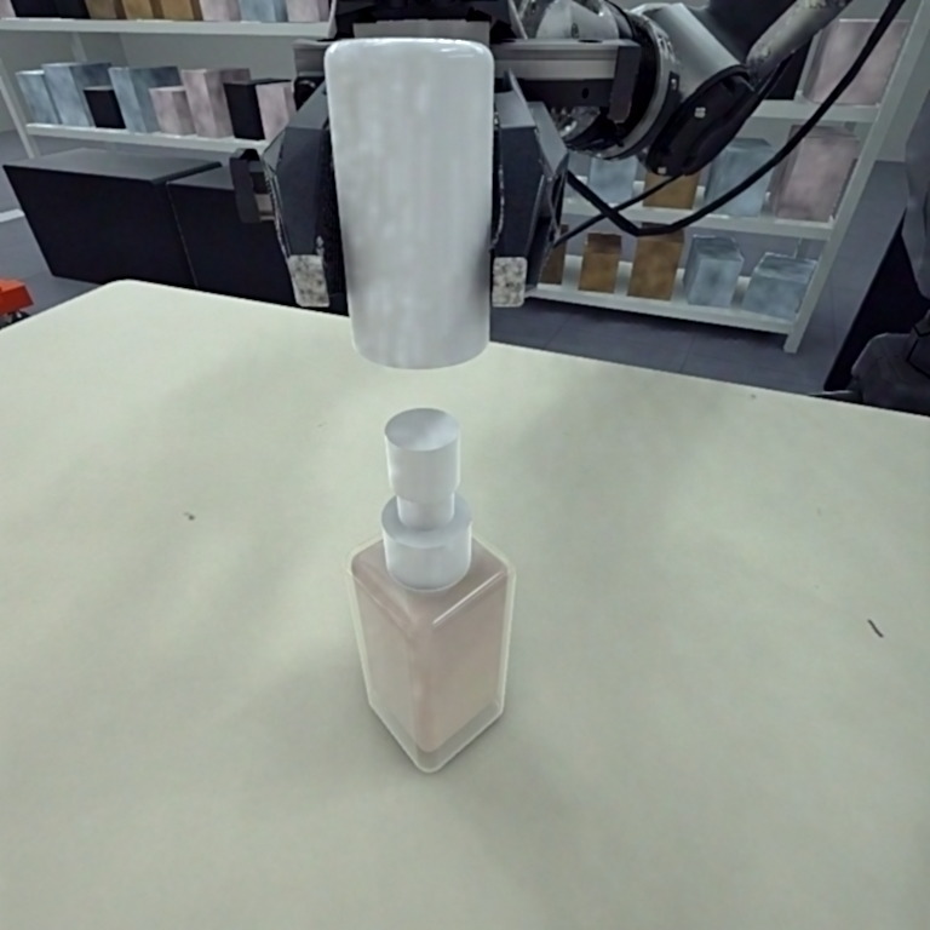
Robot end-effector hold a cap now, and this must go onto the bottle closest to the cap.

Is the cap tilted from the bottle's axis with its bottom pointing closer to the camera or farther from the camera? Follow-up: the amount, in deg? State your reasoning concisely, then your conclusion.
If it were straight, the cap would be seen about 64° from end-on
It's seen about 68° from end-on
Its rear end leans 68 - 64 = 4° farther from the camera, so its bottom points closer to the camera
Answer: Closer, 4 degrees

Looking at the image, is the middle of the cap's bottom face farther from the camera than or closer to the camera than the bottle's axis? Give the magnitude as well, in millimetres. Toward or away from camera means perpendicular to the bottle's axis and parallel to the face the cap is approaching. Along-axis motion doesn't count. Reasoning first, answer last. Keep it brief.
Bottom at (421, 341), bottle at (422, 424)
Gap along the axis ≈ 15.8 mm
Pushed straight on, it lands at (424, 415)
Its miss has a component of 8.7 px farther from the camera
Scale that way ≈ 2.89 px/mm
Offset = 8.7 / 2.89 = 3.0 mm
Answer: Farther, 3.0 mm

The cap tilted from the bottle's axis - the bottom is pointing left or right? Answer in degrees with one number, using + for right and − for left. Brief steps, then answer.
Bottom at (421, 341)
30 mm back along its center line: (413, 149)
If it were straight, that would be at (412, 151)
The difference has a component of 0.9 px right
At about 6.84 px/mm, that's 0.9 / 6.84 = 0.1 mm
Its rear end leans asin(0.1 / 30) = 0° that way
Answer: 0

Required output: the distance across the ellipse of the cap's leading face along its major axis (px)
135 px

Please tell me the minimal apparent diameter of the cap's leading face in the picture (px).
51 px

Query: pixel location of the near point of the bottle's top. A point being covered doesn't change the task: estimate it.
(423, 447)

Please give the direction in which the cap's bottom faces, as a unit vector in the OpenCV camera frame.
[-0.01, 0.83, 0.56]

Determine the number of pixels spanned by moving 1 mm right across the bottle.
5.2

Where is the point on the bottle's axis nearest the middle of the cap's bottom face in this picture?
(418, 349)

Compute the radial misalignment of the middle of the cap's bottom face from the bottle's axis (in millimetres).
3.1 mm
